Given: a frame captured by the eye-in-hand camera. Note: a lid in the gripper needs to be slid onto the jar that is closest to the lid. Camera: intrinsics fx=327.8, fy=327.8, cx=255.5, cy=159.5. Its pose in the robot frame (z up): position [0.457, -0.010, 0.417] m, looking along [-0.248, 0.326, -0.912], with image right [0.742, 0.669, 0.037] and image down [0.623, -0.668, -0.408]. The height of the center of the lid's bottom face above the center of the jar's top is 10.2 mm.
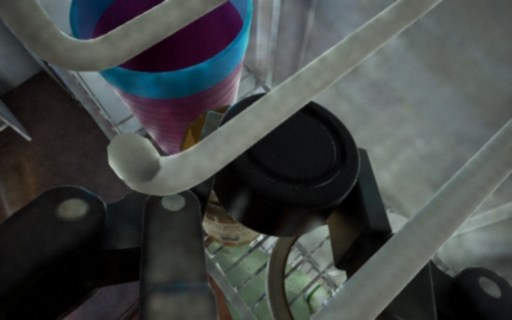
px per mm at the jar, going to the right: 2.6
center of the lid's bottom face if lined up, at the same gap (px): [227, 134]
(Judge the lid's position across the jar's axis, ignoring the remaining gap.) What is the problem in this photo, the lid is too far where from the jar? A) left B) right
B
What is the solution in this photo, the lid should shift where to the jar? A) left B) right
A
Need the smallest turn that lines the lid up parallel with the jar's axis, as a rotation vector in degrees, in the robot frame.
[17, 1, 0]
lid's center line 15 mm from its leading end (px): [287, 150]
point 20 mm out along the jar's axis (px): [226, 119]
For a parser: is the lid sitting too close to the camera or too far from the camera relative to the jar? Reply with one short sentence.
It is too close to the camera.
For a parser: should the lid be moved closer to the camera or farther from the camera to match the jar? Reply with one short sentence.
It should be moved farther from the camera.
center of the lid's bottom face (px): [275, 177]
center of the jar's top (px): [228, 146]
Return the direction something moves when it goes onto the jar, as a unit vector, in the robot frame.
[0.00, 0.00, -1.00]
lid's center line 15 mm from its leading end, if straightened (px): [279, 159]
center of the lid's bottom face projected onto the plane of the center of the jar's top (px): [272, 187]
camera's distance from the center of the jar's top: 12.7 cm
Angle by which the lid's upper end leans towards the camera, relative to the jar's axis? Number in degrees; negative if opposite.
-14
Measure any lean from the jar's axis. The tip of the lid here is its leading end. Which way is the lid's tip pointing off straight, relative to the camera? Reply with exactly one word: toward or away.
toward
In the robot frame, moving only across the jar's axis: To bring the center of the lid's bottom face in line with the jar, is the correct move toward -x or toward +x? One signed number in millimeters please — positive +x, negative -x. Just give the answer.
-23.5
